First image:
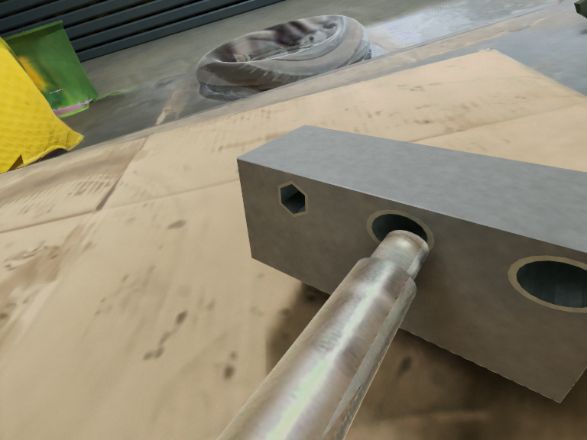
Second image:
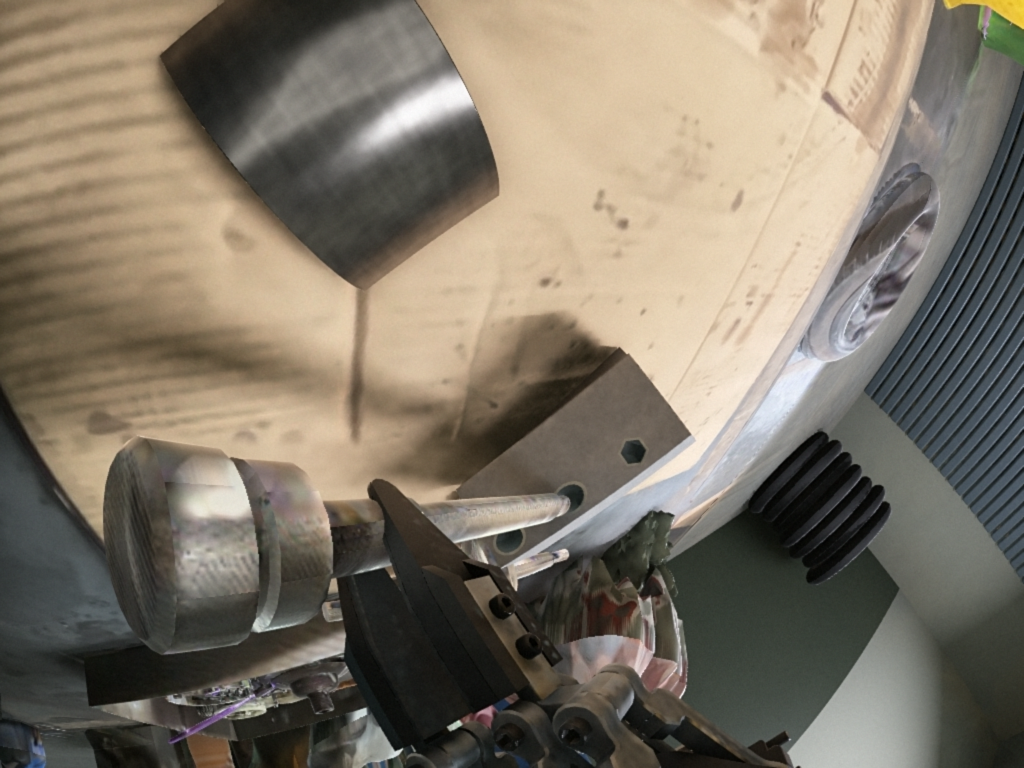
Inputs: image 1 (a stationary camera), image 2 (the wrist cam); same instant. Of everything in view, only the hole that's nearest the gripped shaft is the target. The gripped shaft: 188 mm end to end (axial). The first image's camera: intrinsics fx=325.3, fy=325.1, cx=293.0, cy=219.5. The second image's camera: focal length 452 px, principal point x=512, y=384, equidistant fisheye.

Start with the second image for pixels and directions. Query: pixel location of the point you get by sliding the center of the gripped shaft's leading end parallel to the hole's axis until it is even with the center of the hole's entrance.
x=562, y=505
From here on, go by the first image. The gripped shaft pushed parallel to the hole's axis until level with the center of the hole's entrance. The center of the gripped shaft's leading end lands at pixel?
x=413, y=235
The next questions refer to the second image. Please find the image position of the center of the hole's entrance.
x=568, y=498
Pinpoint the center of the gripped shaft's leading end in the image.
x=559, y=505
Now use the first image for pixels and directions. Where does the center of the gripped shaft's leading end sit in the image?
x=407, y=244
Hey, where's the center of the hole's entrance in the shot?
x=398, y=233
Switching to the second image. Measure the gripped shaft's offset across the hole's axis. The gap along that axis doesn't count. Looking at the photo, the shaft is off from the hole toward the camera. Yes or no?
No
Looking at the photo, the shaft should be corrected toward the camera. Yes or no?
Yes
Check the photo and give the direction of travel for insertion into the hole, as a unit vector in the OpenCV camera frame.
[0.44, 0.18, 0.88]
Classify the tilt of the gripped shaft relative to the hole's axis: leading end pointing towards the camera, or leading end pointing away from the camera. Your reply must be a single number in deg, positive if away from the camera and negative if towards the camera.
-1
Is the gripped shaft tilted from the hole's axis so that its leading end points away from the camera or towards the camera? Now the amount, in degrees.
1 deg towards
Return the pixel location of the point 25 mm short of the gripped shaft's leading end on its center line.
x=538, y=509
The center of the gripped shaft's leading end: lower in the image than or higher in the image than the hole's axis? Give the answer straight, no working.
Lower
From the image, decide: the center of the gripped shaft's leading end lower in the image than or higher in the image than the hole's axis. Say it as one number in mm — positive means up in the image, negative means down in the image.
-2.6
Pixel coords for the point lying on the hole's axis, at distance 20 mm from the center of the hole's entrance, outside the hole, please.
x=554, y=501
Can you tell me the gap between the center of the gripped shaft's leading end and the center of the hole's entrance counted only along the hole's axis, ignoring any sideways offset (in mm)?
5.0
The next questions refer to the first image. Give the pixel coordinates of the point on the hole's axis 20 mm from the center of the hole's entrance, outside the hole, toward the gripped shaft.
x=369, y=270
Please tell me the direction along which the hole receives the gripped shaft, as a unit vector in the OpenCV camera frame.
[0.59, -0.47, 0.66]
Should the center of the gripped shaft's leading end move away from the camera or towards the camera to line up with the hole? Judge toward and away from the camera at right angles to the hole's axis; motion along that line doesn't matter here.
Away
